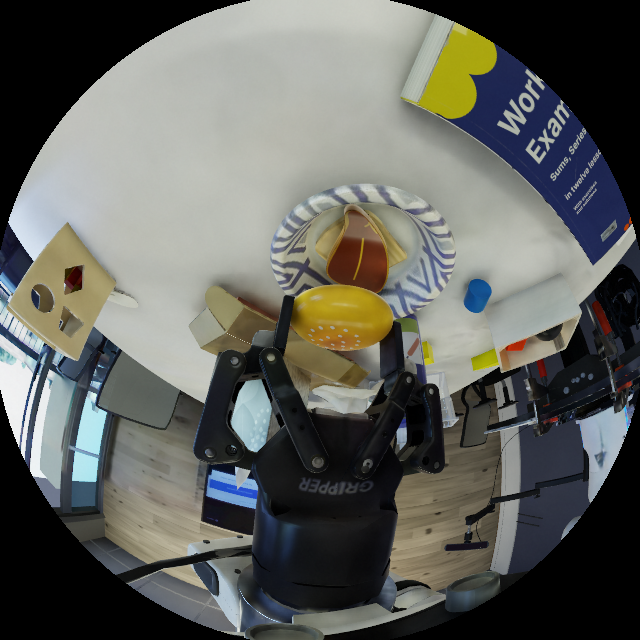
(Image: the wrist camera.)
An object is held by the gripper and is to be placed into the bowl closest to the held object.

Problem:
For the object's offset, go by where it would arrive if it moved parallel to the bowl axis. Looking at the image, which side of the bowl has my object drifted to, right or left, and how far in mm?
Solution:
Left, 17.2 mm
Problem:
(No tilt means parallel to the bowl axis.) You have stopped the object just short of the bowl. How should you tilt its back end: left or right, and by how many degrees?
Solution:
Right, 2°
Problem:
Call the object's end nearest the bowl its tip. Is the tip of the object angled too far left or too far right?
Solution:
Too far right
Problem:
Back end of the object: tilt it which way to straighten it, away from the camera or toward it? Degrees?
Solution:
Toward the camera, 3°
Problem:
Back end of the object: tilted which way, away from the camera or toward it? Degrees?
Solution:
Away from the camera, 3°
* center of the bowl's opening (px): (363, 275)
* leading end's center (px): (341, 314)
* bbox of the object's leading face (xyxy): [291, 282, 391, 335]
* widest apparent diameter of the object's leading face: 100 px
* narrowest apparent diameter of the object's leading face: 52 px
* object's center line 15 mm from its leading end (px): (339, 333)
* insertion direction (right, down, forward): [0.08, -0.84, 0.53]
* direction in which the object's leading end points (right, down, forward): [0.11, -0.87, 0.48]
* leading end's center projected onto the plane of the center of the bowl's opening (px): (342, 275)
